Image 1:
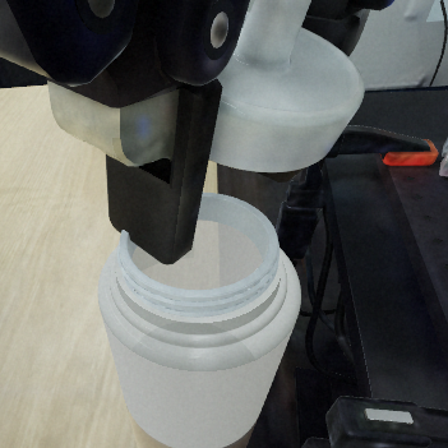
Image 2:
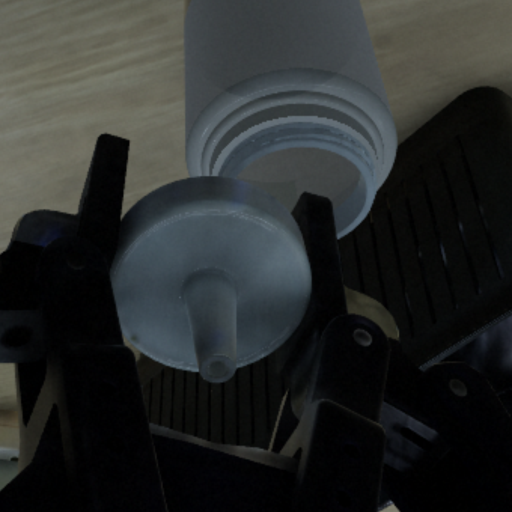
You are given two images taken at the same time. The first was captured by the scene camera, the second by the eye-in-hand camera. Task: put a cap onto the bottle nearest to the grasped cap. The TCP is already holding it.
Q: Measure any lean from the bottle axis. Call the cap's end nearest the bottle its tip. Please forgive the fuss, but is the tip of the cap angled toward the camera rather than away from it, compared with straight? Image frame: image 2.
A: No
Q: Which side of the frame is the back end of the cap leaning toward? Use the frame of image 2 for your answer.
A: Right
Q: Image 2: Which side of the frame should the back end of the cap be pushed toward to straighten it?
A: Left
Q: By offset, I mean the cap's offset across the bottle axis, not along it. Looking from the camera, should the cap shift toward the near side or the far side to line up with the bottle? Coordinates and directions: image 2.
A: Far side
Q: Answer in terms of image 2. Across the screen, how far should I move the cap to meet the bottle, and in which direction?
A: 20.1 mm to the right
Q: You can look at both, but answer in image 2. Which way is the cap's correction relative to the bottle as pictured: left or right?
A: Right
